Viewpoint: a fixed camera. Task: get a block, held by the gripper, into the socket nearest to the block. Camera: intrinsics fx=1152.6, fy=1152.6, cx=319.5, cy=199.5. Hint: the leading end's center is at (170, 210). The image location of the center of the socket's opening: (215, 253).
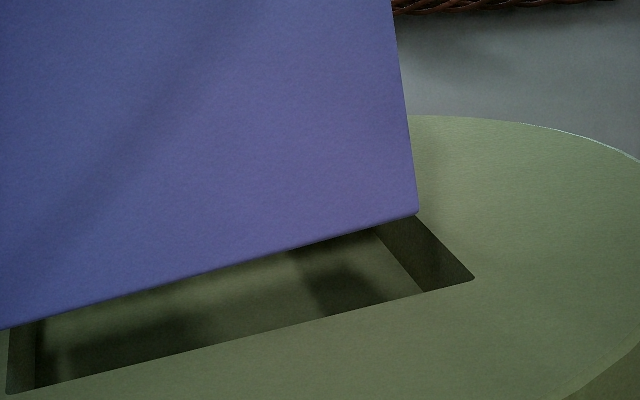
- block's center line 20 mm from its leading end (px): (144, 88)
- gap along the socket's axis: 8.9 mm
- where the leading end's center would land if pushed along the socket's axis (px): (181, 262)
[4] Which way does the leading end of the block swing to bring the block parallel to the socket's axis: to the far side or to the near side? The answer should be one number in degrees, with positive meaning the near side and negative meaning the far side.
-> -0.3
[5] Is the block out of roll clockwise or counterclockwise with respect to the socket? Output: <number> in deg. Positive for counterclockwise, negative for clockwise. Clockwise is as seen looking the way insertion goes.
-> 6.5
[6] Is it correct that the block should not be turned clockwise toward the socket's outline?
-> No
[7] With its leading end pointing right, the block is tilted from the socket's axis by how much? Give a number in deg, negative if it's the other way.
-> -0.1
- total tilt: 0.3°
